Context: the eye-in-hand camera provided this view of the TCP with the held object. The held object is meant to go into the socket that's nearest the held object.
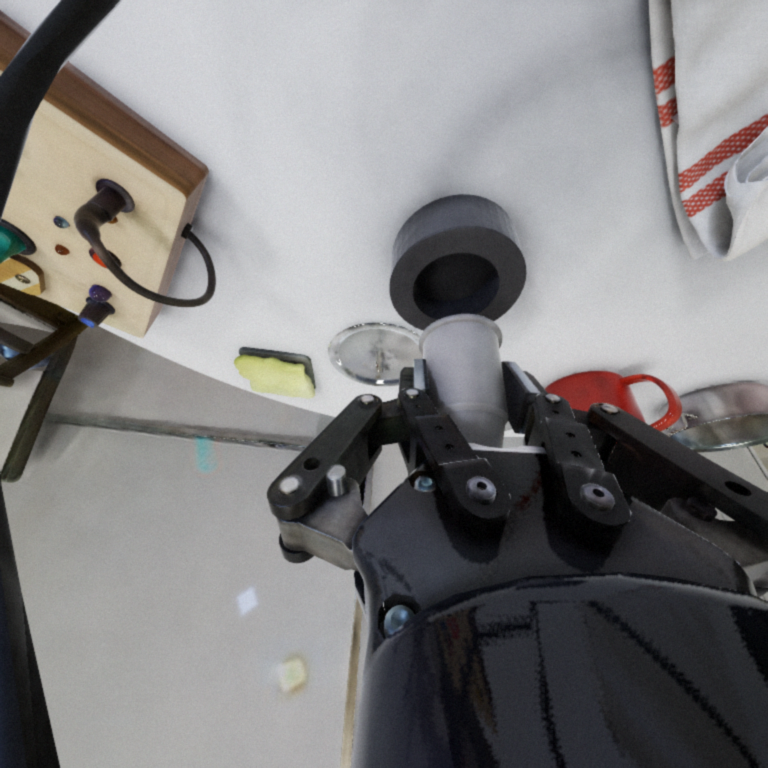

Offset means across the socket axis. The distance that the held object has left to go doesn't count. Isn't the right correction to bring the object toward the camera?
Yes
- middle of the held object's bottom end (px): (458, 341)
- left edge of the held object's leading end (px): (419, 345)
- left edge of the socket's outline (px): (413, 298)
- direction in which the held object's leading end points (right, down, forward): [0.07, -0.85, 0.52]
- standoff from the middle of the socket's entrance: 27.8 mm
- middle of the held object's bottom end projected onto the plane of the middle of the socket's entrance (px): (455, 307)
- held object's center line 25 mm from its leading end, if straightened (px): (462, 376)
